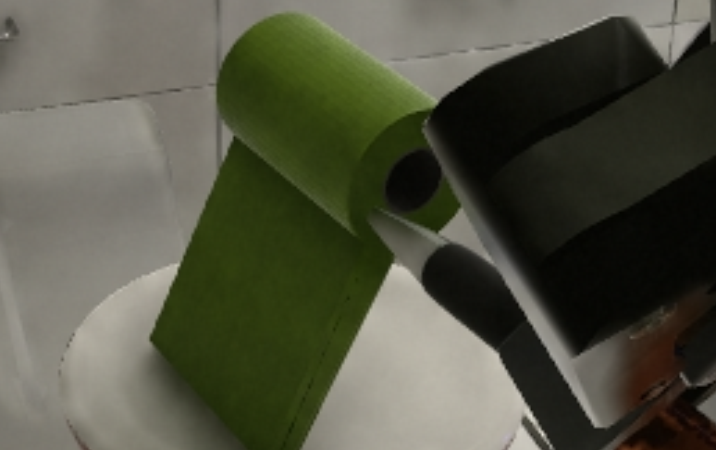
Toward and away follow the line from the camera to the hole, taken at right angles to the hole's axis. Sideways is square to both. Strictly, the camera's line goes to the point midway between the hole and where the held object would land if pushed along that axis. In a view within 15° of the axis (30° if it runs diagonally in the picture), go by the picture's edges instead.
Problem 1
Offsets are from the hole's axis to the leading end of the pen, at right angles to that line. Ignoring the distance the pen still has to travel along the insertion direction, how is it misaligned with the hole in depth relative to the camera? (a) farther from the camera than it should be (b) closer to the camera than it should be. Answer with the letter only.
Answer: b
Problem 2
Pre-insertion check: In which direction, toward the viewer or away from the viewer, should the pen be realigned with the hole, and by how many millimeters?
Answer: Away from the viewer, 4.0 mm
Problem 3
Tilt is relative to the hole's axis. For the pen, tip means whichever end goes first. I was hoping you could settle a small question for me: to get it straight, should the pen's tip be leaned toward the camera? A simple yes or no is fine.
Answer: No
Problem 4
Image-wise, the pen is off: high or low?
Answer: Low
